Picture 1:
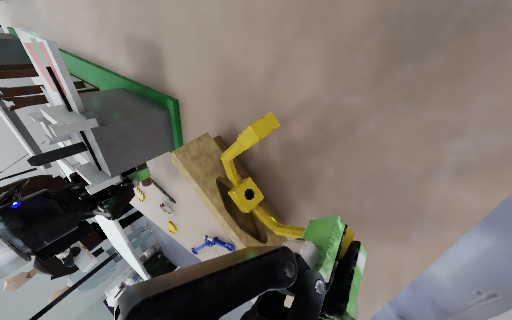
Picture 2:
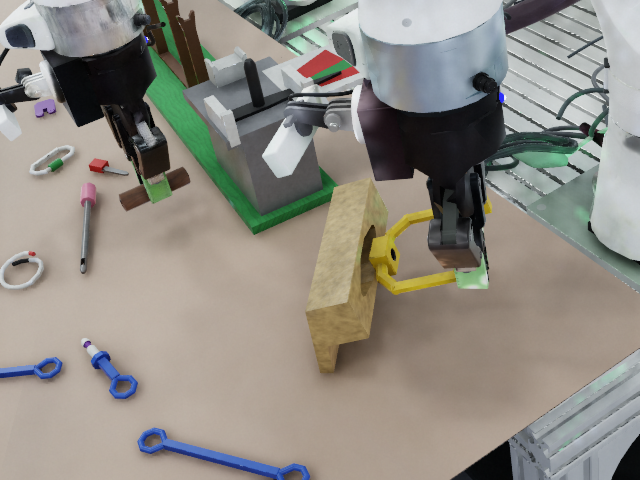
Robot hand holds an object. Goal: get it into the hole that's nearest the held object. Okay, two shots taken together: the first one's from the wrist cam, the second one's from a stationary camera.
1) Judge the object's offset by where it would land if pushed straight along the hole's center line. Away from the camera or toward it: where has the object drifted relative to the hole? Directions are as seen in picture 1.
Away from it
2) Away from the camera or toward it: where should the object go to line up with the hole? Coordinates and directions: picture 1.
Toward it
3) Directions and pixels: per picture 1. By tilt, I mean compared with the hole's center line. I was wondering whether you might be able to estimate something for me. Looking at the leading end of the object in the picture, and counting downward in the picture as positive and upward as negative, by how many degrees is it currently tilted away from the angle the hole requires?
-2°
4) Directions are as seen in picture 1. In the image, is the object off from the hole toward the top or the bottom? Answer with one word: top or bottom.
top
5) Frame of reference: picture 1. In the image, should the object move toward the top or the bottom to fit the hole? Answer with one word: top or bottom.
bottom
